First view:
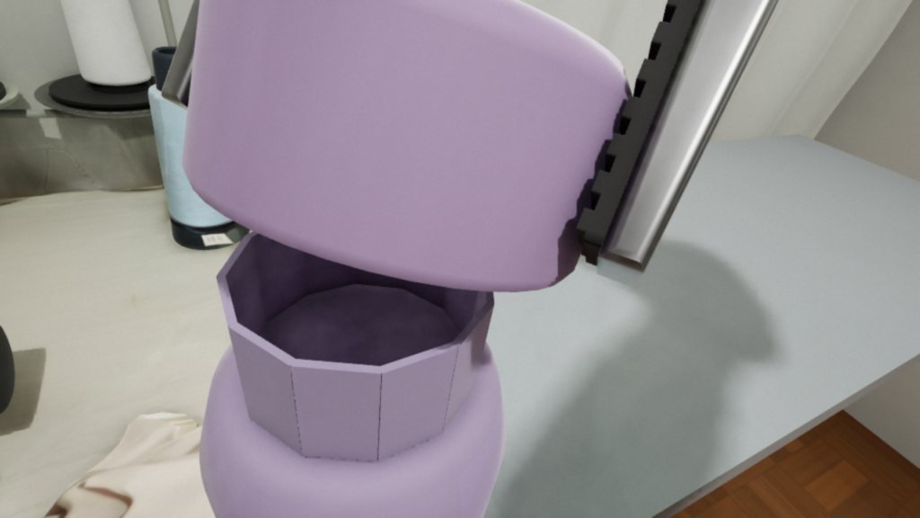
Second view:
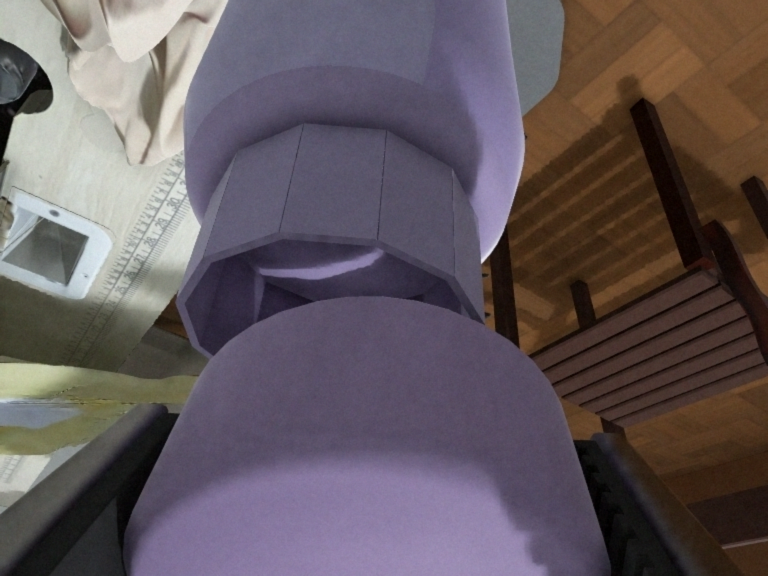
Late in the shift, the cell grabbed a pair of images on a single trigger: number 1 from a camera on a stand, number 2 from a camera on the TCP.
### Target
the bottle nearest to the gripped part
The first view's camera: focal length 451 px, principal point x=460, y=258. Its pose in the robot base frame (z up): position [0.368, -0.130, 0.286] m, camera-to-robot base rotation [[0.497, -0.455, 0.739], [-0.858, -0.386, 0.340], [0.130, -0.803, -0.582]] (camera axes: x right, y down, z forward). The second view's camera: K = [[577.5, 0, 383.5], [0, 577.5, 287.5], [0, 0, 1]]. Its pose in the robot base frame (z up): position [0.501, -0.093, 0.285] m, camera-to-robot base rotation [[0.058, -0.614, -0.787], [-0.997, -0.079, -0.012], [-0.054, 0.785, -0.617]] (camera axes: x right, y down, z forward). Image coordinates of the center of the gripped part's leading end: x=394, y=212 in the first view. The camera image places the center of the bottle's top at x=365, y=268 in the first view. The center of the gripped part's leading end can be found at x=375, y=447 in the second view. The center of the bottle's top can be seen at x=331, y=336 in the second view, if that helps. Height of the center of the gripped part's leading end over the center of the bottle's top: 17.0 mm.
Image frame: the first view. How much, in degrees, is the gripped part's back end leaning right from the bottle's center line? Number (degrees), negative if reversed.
11.5

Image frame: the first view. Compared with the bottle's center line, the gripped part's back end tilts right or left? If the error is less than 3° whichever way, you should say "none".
right

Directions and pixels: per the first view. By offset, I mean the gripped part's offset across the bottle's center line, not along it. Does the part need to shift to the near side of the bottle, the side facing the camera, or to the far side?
far

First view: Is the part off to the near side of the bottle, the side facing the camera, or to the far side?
near

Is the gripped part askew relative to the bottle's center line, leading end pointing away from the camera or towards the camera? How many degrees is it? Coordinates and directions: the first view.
towards, 16.9°

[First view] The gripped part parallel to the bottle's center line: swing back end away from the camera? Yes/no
no
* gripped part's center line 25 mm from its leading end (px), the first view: x=439, y=39
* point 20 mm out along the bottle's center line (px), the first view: x=365, y=169
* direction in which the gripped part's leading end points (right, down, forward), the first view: [-0.28, 0.92, 0.28]
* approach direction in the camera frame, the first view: [-0.13, 0.80, 0.58]
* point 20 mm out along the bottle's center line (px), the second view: x=315, y=453
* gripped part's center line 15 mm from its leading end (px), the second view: x=368, y=536
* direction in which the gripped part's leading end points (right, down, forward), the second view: [0.05, -0.52, 0.85]
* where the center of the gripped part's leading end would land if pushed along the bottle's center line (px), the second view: x=381, y=351
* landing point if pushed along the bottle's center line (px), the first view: x=390, y=296

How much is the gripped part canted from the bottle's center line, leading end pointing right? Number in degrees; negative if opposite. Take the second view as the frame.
1.4

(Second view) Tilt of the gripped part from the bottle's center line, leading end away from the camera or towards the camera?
away
